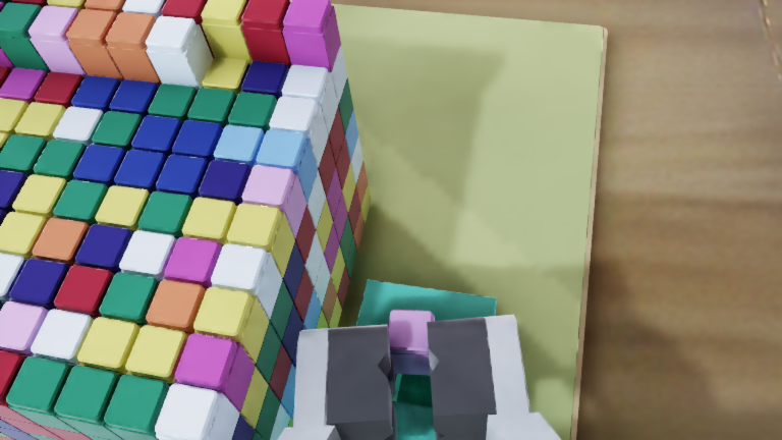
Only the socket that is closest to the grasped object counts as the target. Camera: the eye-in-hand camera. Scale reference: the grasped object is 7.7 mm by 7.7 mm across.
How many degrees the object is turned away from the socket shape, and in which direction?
7° counterclockwise
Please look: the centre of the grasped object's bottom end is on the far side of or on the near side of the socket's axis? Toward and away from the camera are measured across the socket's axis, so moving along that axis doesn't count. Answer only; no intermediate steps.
Far side
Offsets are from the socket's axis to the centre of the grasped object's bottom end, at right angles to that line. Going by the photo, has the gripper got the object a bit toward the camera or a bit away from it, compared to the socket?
A bit away from the camera, 3.0 mm.
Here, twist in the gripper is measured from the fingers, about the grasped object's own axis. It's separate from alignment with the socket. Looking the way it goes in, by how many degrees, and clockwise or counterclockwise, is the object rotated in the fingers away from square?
It's rotated 7° clockwise away from square.
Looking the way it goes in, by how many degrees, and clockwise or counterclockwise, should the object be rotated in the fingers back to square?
It should be rotated 7° counterclockwise back to square.
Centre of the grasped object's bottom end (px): (413,354)
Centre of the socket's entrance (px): (417,383)
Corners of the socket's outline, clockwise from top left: (400,358), (443,365), (435,408), (391,400)
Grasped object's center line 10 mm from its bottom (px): (410,332)
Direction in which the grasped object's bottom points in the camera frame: [0.08, 0.54, 0.84]
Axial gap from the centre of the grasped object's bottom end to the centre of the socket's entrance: 7.0 mm
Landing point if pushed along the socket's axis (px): (415,368)
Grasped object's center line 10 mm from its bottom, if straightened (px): (410,333)
